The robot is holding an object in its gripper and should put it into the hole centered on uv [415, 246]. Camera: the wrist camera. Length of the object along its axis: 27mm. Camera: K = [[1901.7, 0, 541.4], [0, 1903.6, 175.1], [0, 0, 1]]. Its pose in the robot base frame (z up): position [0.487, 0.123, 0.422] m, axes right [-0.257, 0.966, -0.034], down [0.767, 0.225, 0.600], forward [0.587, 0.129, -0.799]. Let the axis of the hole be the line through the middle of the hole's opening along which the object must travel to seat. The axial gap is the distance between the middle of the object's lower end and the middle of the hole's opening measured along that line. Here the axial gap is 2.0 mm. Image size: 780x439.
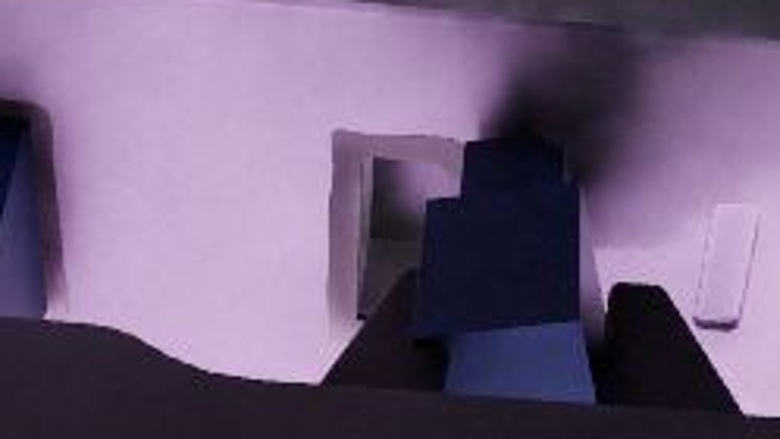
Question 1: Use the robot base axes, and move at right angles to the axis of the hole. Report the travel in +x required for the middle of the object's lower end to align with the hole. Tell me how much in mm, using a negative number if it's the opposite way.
7.7
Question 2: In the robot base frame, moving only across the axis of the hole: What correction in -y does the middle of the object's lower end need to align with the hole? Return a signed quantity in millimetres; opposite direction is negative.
8.3
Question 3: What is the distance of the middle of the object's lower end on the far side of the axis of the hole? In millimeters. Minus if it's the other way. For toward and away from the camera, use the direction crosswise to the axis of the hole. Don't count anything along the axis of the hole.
-6.3
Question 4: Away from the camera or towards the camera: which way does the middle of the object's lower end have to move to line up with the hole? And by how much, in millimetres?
Away, 6.3 mm
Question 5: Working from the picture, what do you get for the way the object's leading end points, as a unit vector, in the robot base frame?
[0.01, -0.01, -1.00]
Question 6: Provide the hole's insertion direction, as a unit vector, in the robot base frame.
[0.00, 0.00, -1.00]
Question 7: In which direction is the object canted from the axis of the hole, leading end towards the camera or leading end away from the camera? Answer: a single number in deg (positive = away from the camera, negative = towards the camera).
1
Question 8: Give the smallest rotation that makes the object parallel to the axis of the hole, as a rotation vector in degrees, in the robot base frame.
[1, 1, 0]
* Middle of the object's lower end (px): [528, 215]
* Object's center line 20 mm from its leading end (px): [522, 375]
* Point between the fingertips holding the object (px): [510, 325]
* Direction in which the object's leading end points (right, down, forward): [0.02, -0.59, 0.81]
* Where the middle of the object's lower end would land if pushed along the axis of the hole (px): [529, 200]
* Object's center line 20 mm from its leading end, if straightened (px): [518, 378]
